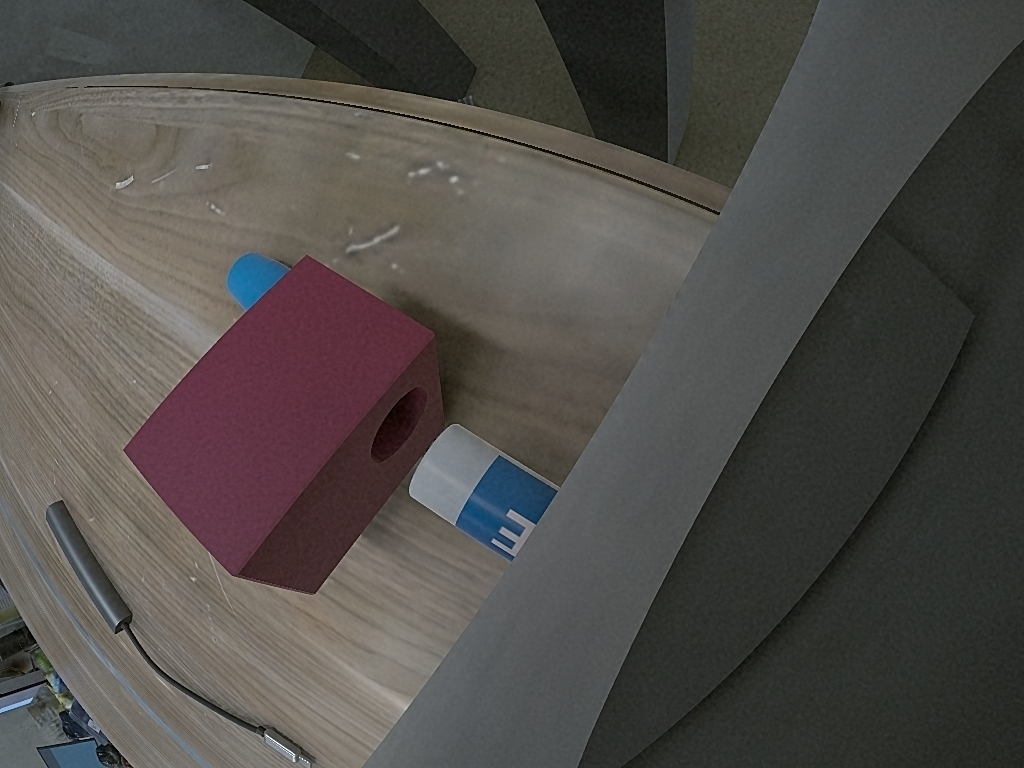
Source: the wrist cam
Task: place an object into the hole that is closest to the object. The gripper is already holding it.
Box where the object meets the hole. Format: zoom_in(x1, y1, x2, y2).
zoom_in(190, 310, 480, 600)
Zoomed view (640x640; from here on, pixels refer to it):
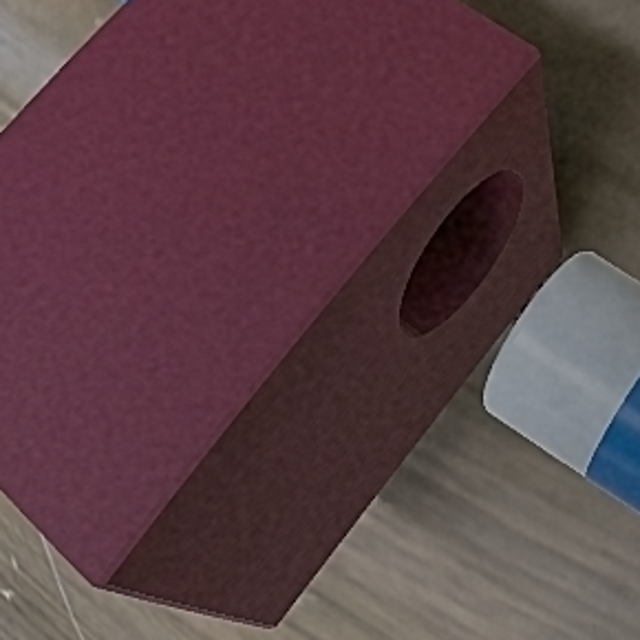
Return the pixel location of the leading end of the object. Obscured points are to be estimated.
(536, 329)
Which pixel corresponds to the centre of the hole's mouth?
(463, 254)
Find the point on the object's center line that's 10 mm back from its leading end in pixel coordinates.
(622, 385)
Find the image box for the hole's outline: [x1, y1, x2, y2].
[399, 169, 523, 336]
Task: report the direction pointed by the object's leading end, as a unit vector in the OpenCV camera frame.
[-0.85, -0.51, 0.17]
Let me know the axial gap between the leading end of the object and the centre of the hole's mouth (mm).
12.5 mm
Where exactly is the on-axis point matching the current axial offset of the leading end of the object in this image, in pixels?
(558, 320)
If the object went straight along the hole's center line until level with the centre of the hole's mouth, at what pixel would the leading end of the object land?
(437, 260)
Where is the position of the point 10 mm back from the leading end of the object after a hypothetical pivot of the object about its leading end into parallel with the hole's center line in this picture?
(621, 386)
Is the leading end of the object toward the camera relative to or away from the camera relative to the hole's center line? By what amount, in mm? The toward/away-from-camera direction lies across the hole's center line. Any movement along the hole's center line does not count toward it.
toward, 5.5 mm
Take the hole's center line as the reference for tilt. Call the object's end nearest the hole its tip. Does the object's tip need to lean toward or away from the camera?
It needs to lean away from the camera.
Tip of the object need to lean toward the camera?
No
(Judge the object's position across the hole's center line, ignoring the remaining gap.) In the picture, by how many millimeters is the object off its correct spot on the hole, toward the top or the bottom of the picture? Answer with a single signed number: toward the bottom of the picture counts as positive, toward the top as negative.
+2.0 mm
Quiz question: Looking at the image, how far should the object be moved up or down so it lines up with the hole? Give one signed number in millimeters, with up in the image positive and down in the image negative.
+2.0 mm
